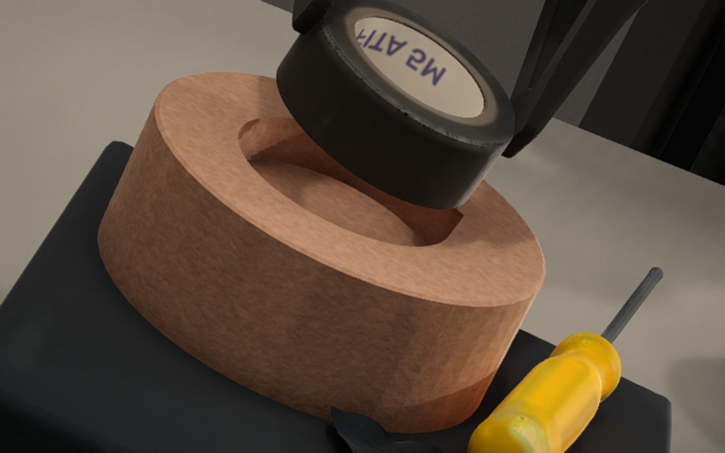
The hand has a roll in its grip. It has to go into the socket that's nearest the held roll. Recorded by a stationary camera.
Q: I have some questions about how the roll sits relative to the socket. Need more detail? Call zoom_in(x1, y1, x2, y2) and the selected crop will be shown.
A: zoom_in(80, 0, 530, 450)
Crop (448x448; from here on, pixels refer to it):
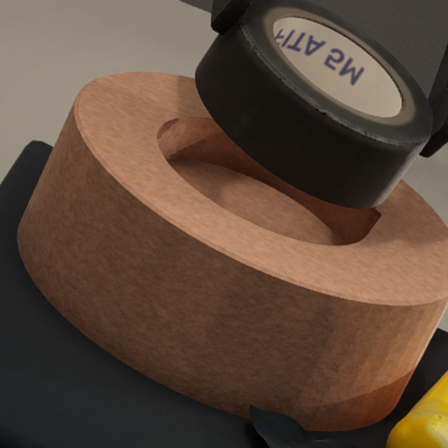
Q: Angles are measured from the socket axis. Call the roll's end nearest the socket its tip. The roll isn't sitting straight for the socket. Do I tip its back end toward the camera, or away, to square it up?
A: Away
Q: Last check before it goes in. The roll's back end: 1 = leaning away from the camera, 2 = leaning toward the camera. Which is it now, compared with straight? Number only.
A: 2
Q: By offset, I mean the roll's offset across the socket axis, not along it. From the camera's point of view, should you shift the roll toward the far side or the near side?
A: The near side
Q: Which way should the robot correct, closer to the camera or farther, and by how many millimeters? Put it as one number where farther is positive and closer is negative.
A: -3 mm
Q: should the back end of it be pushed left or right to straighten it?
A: left
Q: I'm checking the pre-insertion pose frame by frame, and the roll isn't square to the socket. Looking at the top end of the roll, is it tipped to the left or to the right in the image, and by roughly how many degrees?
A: To the right, about 8.6°
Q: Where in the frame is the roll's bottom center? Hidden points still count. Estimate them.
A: [300, 132]
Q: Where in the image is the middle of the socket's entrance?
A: [272, 181]
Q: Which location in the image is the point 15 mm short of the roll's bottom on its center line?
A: [338, 78]
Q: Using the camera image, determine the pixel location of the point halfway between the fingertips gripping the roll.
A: [330, 84]
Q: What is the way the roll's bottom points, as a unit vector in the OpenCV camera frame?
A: [-0.53, 0.74, 0.42]
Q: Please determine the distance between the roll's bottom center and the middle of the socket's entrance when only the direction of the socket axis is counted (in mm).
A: 12 mm
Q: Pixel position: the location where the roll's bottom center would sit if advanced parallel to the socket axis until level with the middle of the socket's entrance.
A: [278, 178]
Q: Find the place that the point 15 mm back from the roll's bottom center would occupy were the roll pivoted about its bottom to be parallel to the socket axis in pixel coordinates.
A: [330, 72]
